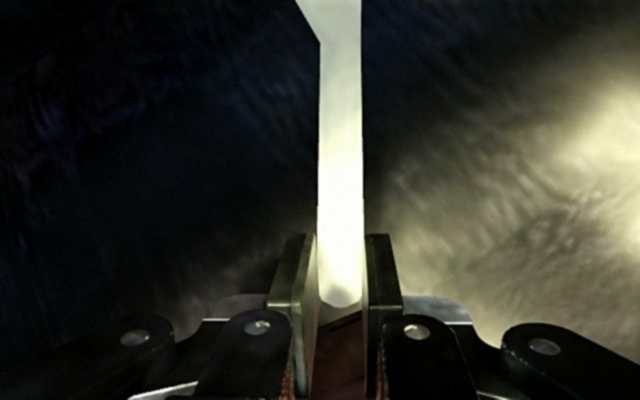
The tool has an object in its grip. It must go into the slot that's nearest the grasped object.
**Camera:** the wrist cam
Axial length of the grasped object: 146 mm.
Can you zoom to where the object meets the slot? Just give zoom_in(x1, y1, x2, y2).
zoom_in(220, 160, 450, 390)
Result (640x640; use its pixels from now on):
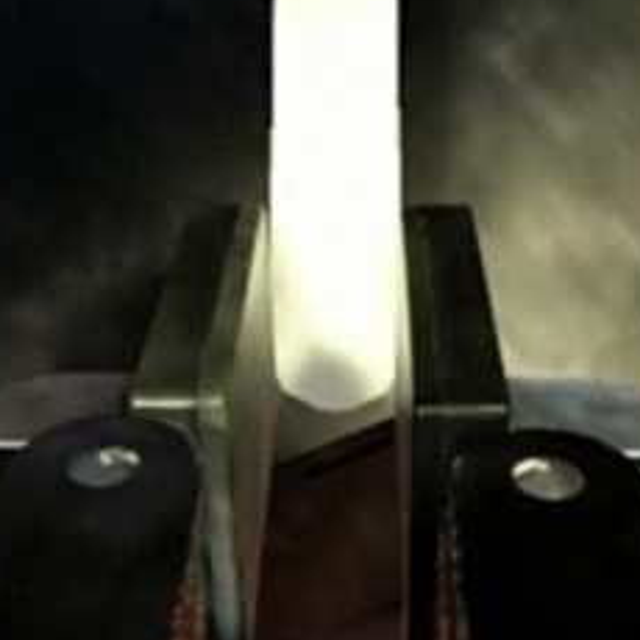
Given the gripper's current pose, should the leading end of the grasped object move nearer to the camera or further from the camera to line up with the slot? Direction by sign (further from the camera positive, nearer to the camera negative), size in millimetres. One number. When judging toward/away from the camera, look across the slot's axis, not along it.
+0.3
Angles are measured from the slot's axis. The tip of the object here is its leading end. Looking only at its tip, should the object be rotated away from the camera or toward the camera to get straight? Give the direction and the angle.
Toward the camera, 8°
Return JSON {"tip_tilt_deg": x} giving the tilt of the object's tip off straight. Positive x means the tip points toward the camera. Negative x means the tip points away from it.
{"tip_tilt_deg": -8}
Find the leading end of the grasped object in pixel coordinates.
[337, 406]
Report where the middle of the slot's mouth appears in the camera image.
[358, 454]
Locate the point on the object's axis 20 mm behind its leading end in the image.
[332, 220]
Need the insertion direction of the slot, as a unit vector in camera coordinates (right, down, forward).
[0.44, 0.87, 0.25]
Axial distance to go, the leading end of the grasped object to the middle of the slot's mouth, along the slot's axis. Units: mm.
5.8 mm
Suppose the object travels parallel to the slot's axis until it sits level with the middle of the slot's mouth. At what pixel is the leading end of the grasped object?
[362, 453]
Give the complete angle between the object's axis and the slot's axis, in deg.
24 degrees
